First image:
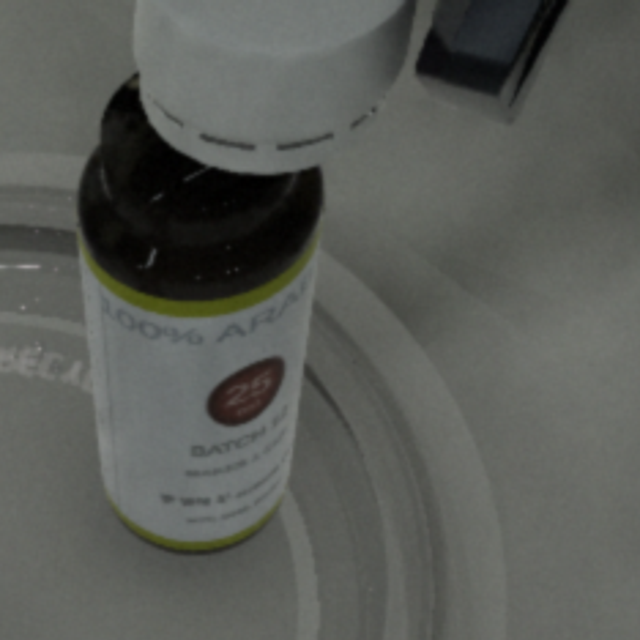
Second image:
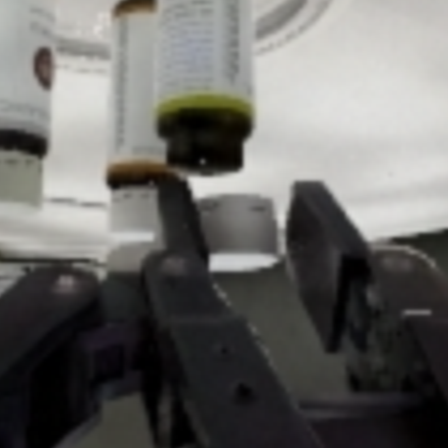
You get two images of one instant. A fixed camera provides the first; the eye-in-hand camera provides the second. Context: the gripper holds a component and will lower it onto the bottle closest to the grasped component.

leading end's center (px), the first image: (261, 83)
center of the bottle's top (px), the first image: (199, 125)
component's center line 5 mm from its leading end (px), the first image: (268, 38)
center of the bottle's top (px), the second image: (204, 166)
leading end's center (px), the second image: (229, 205)
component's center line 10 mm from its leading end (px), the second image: (231, 247)
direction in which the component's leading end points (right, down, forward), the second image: [0.01, -0.95, 0.31]
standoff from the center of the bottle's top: 8.9 mm
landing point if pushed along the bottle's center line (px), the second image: (229, 168)
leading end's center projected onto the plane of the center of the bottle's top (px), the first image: (257, 153)

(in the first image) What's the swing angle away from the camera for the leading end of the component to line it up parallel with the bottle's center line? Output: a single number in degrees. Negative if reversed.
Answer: 2

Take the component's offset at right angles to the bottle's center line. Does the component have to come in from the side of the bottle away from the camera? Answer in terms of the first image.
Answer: No

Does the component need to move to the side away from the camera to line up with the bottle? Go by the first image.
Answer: Yes

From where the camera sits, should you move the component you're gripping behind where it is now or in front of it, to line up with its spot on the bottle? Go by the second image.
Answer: In front

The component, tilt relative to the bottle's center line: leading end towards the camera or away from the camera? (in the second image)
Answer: away

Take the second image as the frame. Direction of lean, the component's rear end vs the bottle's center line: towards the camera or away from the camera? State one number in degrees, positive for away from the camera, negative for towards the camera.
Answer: -3

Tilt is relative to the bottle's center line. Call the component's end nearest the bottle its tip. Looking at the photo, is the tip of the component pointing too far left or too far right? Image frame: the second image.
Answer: It's pointing too far left.
